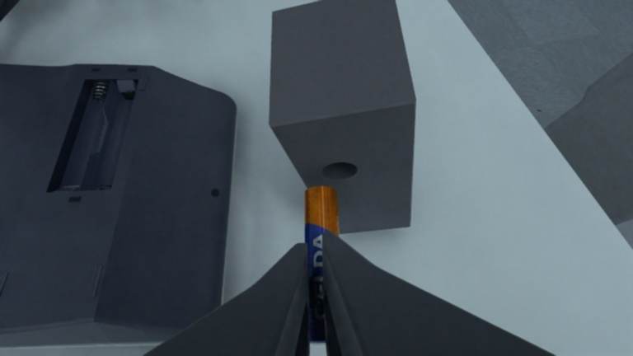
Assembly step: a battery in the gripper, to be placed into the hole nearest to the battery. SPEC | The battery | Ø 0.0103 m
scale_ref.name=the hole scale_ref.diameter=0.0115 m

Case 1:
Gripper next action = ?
Move the battery 6.4 mm right and 1.6 mm toward the camera. Then slide it straight in.
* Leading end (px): (320, 189)
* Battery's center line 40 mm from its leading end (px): (324, 326)
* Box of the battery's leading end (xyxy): [304, 181, 336, 195]
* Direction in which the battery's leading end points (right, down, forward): [-0.02, -0.89, 0.45]
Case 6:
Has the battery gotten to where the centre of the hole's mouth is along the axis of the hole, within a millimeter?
No
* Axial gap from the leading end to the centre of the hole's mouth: 5.1 mm
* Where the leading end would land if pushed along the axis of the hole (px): (319, 174)
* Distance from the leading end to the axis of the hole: 6.6 mm
